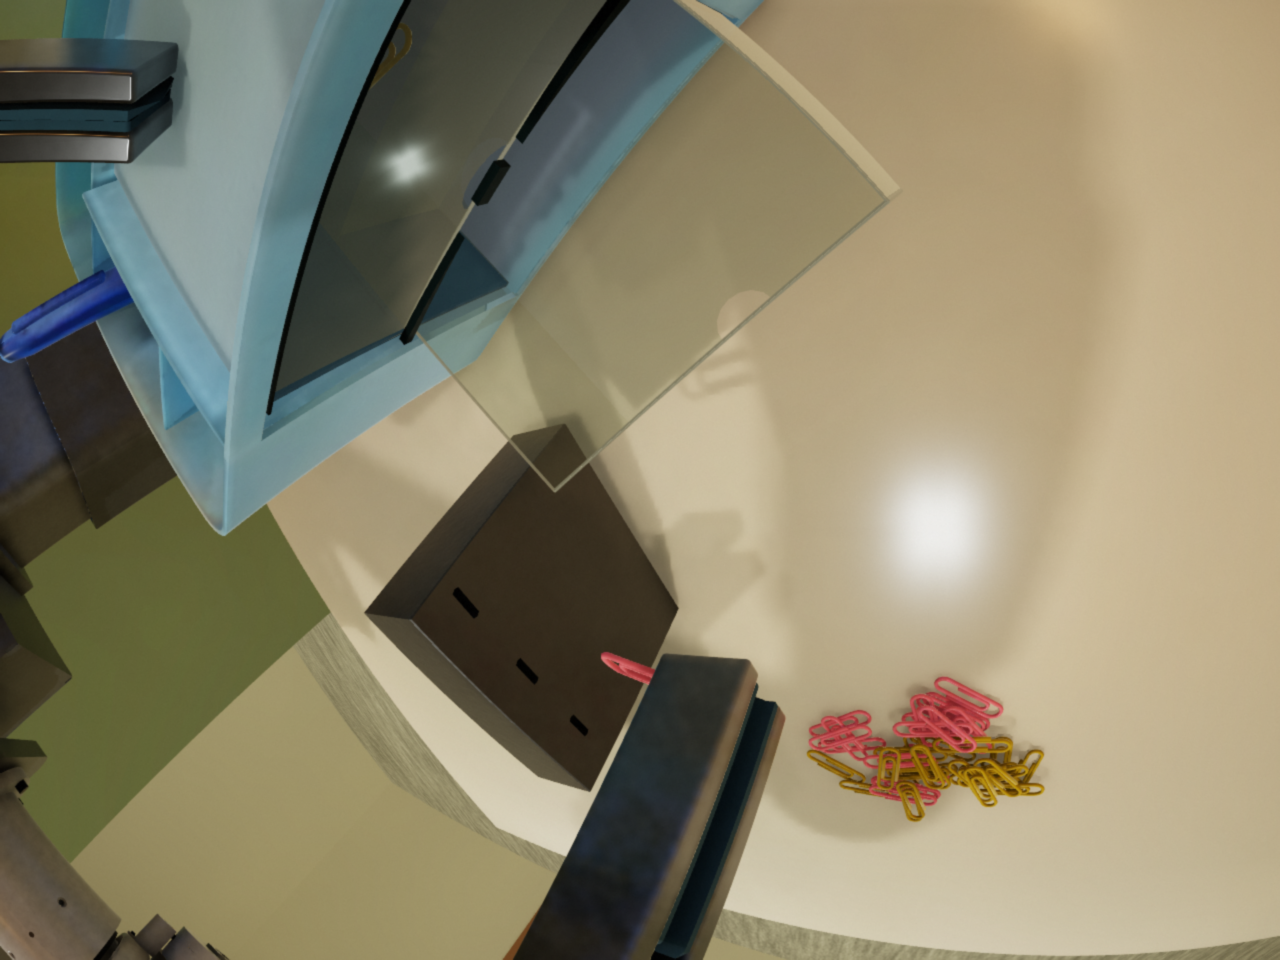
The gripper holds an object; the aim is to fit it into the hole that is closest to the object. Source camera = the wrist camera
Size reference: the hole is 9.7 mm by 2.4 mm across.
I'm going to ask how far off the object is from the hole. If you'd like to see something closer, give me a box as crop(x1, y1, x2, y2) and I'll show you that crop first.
crop(450, 520, 710, 780)
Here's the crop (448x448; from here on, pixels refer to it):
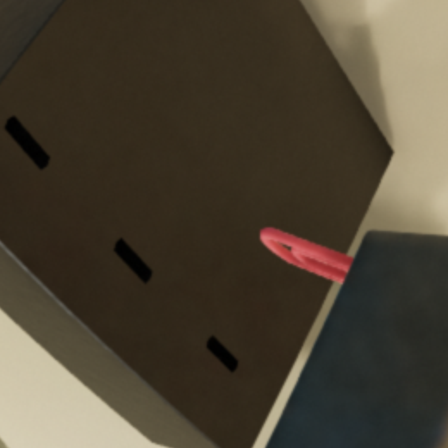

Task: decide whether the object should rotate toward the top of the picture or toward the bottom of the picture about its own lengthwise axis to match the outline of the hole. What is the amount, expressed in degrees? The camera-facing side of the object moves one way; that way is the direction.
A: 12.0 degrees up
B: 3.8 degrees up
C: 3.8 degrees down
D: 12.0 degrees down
B

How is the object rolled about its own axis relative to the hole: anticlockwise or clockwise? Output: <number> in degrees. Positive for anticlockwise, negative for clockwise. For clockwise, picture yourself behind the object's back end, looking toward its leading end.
3.8

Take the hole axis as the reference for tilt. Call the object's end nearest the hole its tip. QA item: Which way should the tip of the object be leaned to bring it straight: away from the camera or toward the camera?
The tip should be leaned 5.9° toward the camera.

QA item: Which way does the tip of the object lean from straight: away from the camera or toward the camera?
The tip leans 5.9° away from the camera.

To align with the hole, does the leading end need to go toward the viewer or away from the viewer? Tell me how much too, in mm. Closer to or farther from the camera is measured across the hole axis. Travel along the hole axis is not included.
Toward, 1 mm

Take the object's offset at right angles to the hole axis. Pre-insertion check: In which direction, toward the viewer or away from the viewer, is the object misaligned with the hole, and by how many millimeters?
Away from the viewer, 1 mm

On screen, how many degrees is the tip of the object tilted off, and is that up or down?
11.5°, up

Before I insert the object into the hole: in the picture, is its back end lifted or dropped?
Dropped

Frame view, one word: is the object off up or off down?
up

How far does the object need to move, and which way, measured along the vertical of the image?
6 mm toward the bottom
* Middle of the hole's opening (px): [133, 261]
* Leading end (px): [265, 239]
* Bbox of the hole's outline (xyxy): [114, 239, 151, 282]
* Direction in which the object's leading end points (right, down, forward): [-0.71, -0.05, 0.70]
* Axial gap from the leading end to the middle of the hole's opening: 24 mm
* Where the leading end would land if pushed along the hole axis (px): [143, 225]
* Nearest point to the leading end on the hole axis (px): [255, 279]
